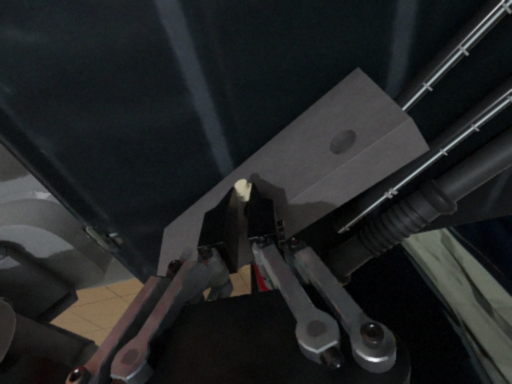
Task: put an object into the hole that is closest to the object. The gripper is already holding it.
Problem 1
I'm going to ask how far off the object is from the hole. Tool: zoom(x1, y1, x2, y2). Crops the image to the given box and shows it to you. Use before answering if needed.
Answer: zoom(190, 150, 290, 250)
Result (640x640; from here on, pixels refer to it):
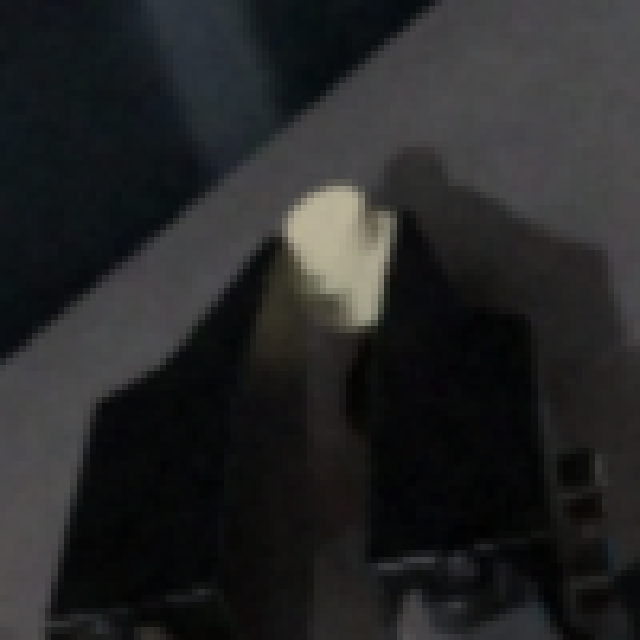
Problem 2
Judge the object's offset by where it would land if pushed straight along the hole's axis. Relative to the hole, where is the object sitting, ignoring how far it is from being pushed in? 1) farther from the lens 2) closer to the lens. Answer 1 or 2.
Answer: 2
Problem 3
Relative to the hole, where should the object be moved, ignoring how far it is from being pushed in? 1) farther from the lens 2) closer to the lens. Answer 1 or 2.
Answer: 1
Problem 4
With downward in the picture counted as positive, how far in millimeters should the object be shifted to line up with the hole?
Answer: +4 mm
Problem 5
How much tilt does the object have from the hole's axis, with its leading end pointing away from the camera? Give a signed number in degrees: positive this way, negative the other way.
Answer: 8
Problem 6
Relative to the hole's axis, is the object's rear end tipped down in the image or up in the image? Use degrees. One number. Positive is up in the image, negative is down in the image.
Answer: 21
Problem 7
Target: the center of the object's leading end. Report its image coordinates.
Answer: (364, 290)
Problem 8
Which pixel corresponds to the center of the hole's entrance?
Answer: (398, 368)
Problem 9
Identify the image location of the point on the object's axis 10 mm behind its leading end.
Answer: (323, 215)
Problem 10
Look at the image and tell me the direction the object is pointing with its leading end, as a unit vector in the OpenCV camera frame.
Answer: [0.36, 0.71, 0.61]
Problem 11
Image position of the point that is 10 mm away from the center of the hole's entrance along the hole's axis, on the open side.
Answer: (329, 322)
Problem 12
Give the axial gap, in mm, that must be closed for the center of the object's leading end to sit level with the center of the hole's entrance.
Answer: 10 mm
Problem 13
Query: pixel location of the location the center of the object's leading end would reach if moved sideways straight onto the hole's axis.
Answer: (330, 323)
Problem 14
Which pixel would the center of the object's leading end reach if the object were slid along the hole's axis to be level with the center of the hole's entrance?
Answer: (431, 337)
